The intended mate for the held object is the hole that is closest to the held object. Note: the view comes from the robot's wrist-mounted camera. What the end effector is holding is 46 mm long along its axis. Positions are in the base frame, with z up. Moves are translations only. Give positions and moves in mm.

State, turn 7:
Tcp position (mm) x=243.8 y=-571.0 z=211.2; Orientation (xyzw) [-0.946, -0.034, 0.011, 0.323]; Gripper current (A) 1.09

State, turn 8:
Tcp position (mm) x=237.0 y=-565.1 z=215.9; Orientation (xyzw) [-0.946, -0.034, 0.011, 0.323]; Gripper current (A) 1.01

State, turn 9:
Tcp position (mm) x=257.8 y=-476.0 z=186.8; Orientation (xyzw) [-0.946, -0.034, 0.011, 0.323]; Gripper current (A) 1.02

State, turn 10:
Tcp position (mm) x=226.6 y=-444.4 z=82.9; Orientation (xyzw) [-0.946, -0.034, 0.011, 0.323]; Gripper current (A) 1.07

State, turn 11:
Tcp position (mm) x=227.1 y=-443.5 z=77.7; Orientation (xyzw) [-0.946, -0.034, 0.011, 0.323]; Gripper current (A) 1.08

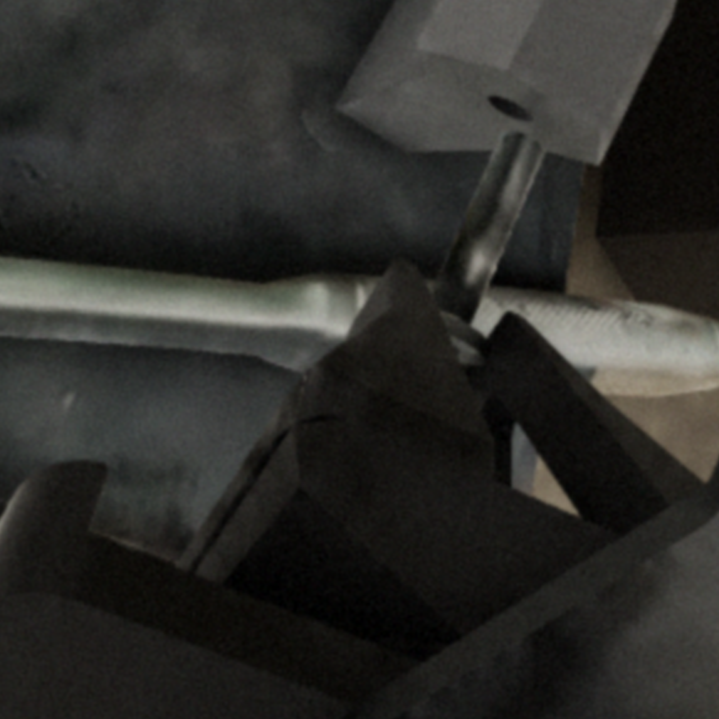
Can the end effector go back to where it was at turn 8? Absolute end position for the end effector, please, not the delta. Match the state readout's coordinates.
x=237.0 y=-565.1 z=215.9

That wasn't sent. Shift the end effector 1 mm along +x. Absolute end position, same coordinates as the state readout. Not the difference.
x=228.1 y=-443.5 z=77.7
